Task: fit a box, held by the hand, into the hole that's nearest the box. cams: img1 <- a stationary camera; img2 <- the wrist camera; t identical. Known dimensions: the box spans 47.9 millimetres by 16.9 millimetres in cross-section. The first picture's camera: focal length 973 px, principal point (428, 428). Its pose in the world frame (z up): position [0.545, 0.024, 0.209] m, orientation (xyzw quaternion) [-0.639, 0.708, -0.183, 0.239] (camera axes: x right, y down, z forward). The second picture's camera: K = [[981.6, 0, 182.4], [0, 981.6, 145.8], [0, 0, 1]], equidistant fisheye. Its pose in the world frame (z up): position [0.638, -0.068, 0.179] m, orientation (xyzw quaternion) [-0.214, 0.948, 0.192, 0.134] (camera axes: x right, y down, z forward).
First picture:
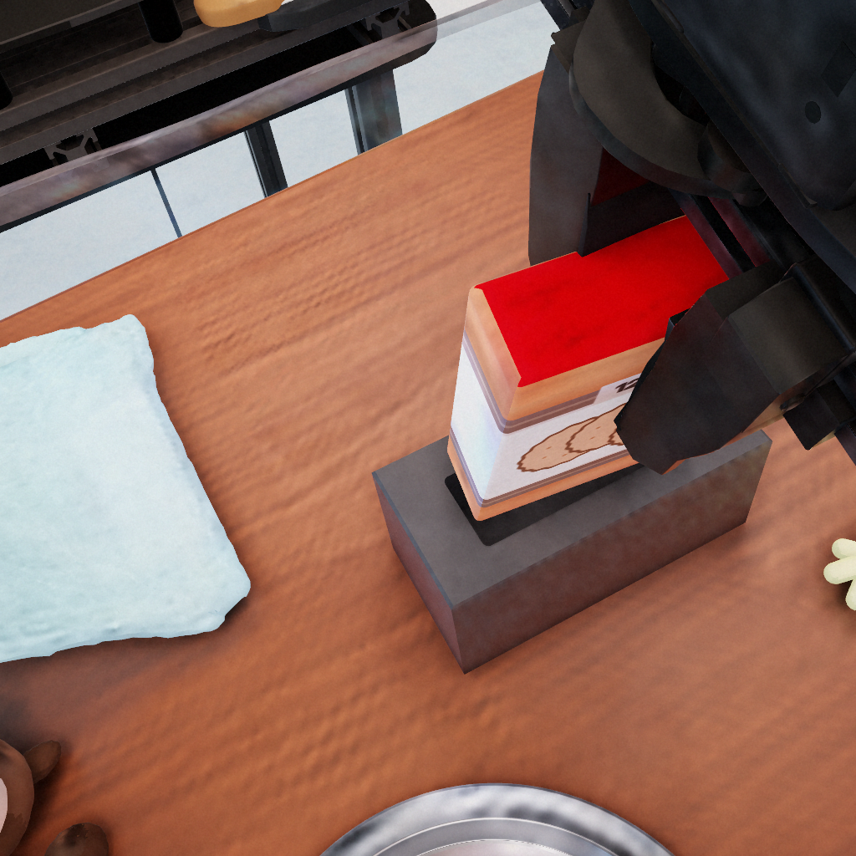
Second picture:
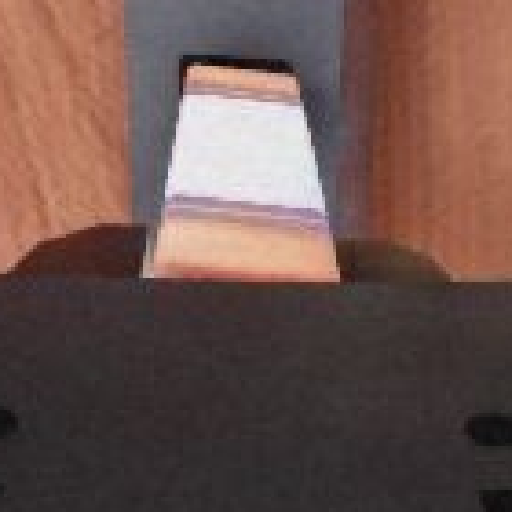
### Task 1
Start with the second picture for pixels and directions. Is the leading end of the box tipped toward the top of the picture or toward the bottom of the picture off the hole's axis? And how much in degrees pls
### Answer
0°

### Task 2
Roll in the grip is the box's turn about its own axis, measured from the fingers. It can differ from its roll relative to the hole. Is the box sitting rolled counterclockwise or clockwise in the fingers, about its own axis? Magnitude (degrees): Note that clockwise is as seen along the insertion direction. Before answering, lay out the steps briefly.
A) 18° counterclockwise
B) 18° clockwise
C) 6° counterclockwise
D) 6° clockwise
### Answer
Across its leading end, its midline runs from (173, 205) to (277, 216)
Square in the fingers, that would run from (173, 210) to (277, 211)
So it's rolled about 6° clockwise
So: D

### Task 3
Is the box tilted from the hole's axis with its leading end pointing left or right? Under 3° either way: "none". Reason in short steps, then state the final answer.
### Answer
Leading end at (225, 210)
20 mm back along its center line: (224, 265)
If it were straight, that would be at (183, 261)
The difference has a component of 38.6 px right
At about 6.69 px/mm, that's 38.6 / 6.69 = 5.8 mm
Its tail end leans asin(5.8 / 20) = 17° that way, so its leading end points left
So: left

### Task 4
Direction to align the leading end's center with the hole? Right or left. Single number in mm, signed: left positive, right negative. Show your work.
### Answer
Leading end at (225, 210), hole at (235, 203)
Gap along the axis ≈ 4.1 mm
Pushed straight in, it lands at (232, 201)
Its miss has a component of 2.4 px left
Scale that way ≈ 5.83 px/mm
Offset = 2.4 / 5.83 = 0.4 mm
So: -0.4

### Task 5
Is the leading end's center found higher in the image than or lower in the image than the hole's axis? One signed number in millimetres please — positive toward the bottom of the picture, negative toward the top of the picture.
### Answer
-0.3

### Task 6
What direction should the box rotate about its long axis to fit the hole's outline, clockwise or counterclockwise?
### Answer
counterclockwise
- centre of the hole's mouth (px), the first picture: (567, 460)
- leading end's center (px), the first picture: (568, 447)
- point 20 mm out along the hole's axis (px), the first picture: (569, 404)
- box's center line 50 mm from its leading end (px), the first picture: (619, 346)
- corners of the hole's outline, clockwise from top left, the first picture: (442, 479), (642, 379), (694, 440), (485, 548)
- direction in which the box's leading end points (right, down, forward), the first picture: [-0.02, 0.33, 0.94]
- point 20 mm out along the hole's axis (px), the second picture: (196, 252)
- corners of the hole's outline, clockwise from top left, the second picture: (178, 53), (292, 60), (286, 342), (184, 327)
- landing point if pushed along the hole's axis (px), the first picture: (567, 457)
